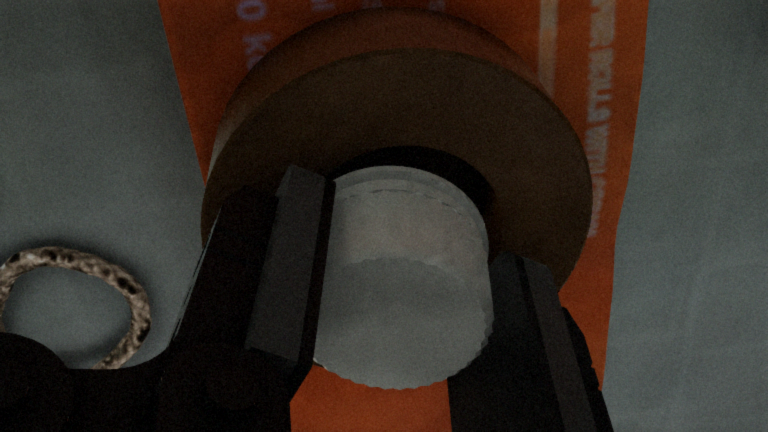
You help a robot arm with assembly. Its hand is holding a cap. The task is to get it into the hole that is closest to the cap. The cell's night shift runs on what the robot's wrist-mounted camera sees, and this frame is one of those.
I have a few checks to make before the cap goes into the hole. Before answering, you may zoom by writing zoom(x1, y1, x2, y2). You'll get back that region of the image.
zoom(270, 52, 650, 432)
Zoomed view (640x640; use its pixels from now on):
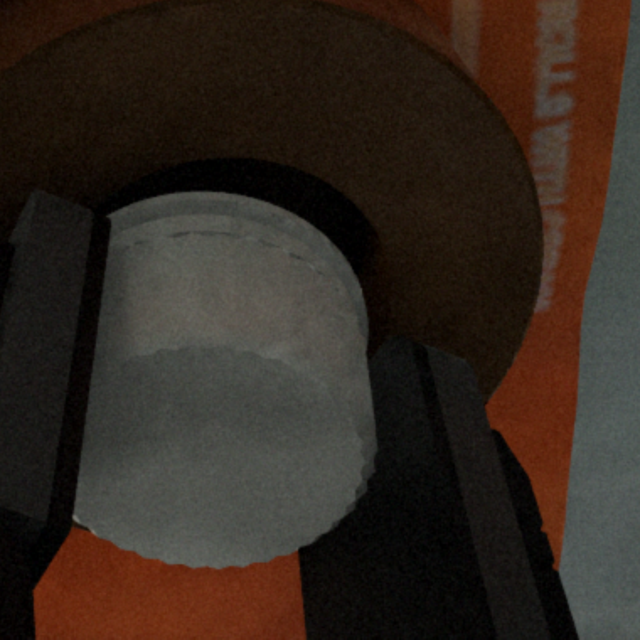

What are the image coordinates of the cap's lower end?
[204, 330]

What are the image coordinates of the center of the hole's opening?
[221, 313]

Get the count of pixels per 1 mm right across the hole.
10.2

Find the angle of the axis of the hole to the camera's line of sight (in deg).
36°

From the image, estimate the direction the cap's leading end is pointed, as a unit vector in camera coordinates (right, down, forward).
[0.00, -0.59, 0.81]

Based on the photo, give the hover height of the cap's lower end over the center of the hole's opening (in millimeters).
2.2 mm

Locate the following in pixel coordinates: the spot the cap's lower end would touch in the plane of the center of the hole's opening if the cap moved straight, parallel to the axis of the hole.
[202, 317]

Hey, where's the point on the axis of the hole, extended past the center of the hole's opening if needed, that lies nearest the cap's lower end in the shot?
[224, 326]

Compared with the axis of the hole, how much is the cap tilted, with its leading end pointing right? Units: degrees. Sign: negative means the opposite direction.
7

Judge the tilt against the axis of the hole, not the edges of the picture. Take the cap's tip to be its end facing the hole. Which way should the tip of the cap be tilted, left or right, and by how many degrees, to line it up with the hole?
Left, 7 degrees

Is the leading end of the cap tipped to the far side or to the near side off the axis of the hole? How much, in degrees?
Near side, 1°

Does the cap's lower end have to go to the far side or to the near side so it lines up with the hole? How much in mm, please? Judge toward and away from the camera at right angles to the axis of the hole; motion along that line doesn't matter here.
0.0 mm

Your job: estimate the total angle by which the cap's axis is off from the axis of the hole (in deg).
7°
